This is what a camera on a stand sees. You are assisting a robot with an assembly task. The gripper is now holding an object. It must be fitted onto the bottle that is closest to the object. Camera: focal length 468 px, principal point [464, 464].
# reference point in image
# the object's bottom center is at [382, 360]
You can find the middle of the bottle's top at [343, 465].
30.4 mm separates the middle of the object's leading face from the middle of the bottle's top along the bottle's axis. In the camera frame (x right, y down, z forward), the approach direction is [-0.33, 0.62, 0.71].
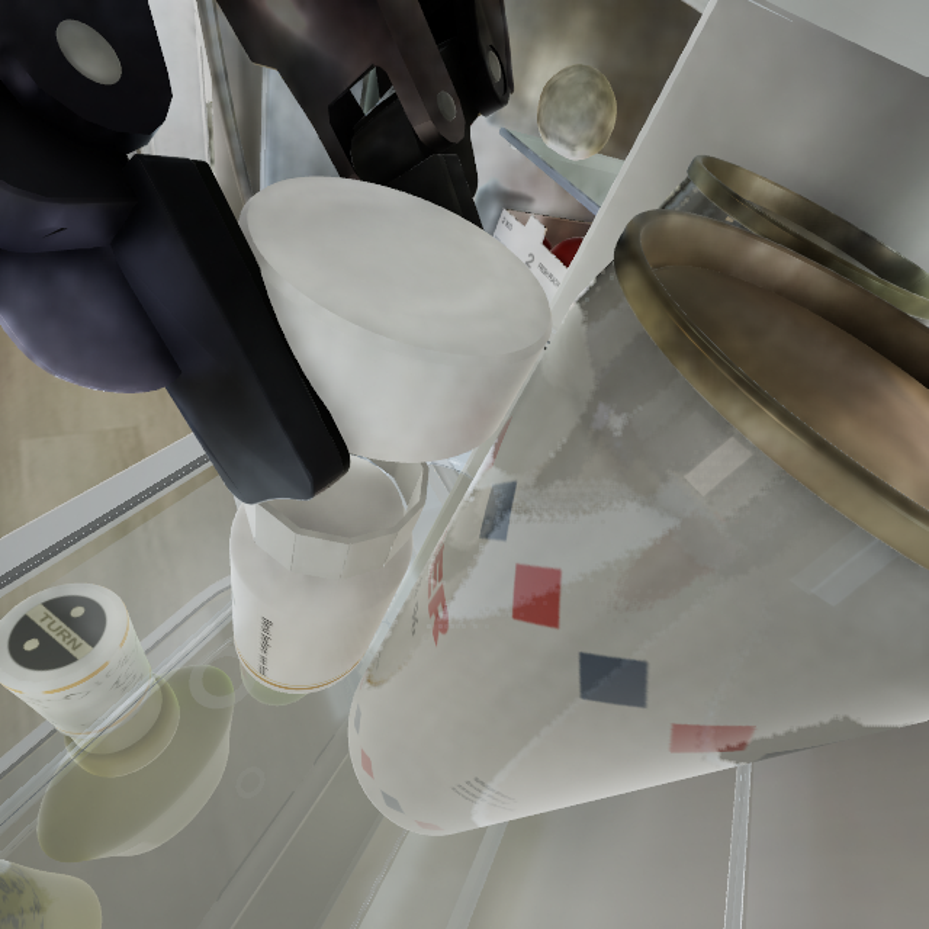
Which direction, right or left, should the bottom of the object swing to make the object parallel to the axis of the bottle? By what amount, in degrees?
1 degree right
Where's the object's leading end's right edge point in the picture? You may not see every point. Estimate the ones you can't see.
[505, 398]
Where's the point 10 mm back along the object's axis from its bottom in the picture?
[398, 308]
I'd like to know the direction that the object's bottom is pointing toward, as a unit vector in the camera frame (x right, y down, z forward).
[-0.35, 0.62, 0.70]
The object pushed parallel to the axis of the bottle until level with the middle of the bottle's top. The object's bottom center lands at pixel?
[352, 472]
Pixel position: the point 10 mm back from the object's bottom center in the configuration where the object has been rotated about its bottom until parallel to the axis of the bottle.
[396, 308]
